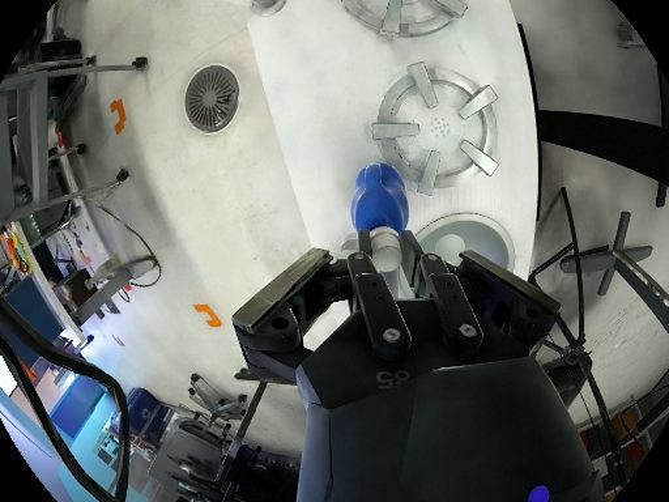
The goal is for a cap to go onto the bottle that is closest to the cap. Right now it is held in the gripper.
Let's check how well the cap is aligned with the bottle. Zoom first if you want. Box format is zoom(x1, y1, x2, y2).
zoom(320, 150, 460, 290)
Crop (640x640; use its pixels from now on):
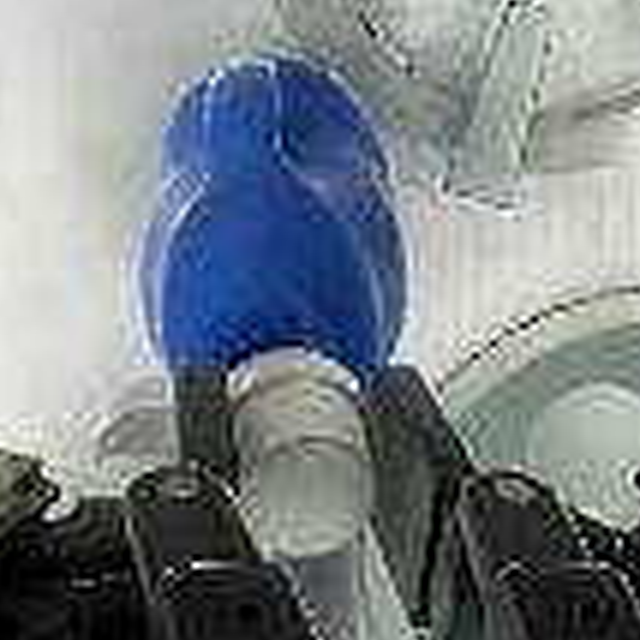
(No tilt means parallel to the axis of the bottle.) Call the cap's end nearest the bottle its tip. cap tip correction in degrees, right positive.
7.8
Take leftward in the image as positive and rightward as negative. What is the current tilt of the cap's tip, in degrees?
7.8°
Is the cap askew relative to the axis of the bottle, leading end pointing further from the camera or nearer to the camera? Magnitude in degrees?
2.3° further
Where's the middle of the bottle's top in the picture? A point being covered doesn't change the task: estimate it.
[268, 386]
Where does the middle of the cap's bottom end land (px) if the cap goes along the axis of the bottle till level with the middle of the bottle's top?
[287, 383]
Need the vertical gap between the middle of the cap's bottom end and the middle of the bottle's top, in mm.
13.9
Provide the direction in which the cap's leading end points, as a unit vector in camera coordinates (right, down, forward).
[0.05, -0.46, 0.89]
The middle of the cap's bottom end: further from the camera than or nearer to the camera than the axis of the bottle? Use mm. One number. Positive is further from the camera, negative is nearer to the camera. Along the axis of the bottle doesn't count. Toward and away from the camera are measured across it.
-0.7
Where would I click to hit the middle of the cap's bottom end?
[286, 423]
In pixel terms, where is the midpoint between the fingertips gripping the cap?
[291, 422]
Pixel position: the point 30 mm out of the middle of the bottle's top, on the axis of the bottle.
[261, 479]
